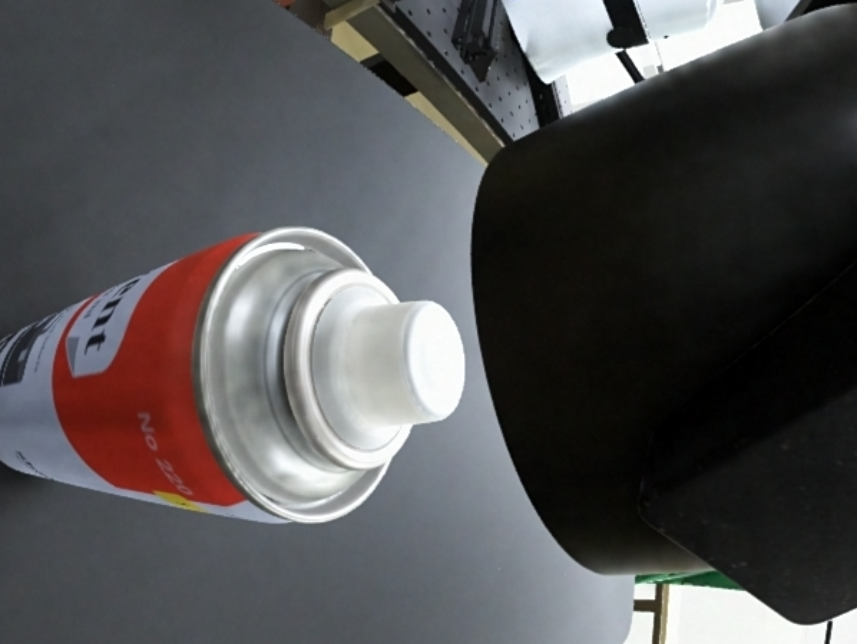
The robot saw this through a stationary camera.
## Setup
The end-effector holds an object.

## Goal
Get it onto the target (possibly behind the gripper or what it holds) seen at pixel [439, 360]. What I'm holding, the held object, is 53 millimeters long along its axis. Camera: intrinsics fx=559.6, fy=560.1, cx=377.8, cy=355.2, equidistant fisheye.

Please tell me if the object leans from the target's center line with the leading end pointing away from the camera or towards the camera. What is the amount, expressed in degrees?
Away, 9.8 deg
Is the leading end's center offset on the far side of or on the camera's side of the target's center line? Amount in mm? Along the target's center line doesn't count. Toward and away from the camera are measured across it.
Camera's side, 4.7 mm
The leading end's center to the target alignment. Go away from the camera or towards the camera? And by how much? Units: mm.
Away, 4.7 mm
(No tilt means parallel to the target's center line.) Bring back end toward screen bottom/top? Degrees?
Toward screen bottom, 7.2°
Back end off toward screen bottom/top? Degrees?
Toward screen top, 7.2°
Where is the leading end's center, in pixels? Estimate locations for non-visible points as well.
[604, 348]
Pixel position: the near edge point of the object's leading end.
[482, 370]
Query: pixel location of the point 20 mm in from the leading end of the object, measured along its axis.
[766, 306]
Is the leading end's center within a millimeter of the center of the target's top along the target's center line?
No
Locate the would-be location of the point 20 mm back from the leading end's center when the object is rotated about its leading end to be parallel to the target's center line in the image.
[771, 330]
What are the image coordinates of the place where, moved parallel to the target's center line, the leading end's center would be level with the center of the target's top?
[423, 367]
